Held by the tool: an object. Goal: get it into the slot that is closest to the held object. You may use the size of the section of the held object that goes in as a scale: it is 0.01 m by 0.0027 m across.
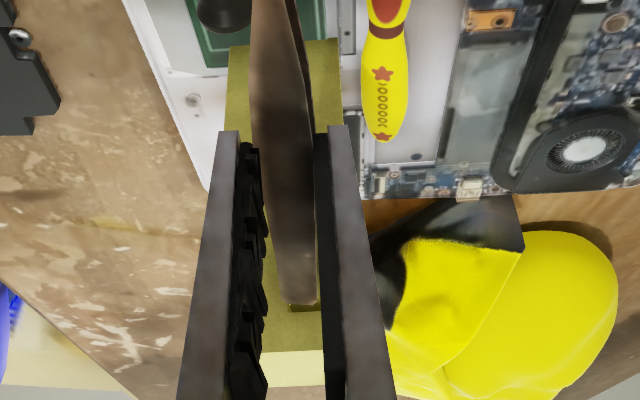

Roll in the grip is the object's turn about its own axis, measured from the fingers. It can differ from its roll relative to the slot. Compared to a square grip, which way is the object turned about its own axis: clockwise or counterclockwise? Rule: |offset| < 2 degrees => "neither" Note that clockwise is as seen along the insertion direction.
clockwise
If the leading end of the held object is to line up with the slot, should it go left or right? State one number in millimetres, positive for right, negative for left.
2.0
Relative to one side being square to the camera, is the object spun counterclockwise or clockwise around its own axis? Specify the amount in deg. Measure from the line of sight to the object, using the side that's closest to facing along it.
clockwise, 11 degrees
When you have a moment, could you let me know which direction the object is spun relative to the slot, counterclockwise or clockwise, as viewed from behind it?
Clockwise
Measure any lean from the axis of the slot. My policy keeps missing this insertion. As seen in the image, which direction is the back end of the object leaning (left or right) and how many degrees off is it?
Right, 4 degrees
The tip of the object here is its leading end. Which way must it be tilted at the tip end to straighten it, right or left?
right
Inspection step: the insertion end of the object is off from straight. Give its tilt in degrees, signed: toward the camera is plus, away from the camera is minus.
6°
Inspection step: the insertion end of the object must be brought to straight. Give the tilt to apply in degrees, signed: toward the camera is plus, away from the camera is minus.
-6°
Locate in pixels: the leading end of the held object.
(299, 301)
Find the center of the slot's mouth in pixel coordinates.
(307, 304)
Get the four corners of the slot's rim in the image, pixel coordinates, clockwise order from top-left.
(287, 298), (328, 296), (328, 310), (287, 312)
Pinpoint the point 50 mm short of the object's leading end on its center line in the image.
(289, 187)
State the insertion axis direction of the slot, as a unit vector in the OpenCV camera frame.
[0.06, 0.52, 0.85]
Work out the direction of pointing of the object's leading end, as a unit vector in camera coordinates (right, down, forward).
[0.02, 0.62, 0.79]
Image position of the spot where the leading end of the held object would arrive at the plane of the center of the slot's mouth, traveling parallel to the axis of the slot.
(300, 303)
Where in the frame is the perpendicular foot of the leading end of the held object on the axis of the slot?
(307, 302)
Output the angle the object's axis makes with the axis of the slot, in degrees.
7 degrees
